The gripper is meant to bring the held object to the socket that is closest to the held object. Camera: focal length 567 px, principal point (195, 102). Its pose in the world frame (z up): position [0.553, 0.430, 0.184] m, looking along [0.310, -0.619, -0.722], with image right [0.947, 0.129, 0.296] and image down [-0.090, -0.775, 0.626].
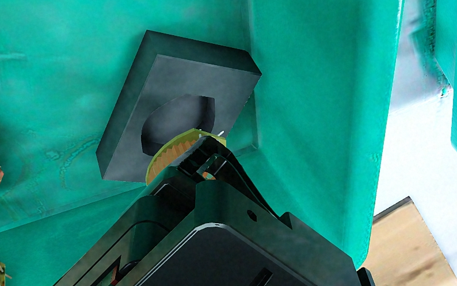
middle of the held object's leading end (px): (185, 162)
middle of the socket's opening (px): (178, 128)
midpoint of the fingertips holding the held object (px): (185, 178)
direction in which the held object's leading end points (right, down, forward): [-0.29, -0.62, 0.73]
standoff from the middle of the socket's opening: 2.3 cm
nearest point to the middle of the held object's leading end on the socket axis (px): (194, 168)
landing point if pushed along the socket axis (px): (169, 122)
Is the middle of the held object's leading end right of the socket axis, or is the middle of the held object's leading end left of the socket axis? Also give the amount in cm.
left, 0.2 cm
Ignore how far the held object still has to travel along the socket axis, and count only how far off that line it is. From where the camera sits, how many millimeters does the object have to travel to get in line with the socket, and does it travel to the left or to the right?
2 mm, to the right
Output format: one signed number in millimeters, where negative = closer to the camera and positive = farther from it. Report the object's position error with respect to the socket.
-5
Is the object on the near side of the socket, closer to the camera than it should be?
Yes
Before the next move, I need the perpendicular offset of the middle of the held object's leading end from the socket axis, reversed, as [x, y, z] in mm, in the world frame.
[4.3, -3.9, 0.0]
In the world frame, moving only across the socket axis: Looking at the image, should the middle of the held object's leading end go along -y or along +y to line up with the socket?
-y
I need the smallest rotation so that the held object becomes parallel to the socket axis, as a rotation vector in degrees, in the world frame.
[0, 0, 0]
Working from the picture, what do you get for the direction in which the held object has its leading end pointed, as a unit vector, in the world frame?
[0.00, 0.00, -1.00]
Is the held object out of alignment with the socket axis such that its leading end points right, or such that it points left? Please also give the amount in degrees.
0 degrees
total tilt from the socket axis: 0 degrees
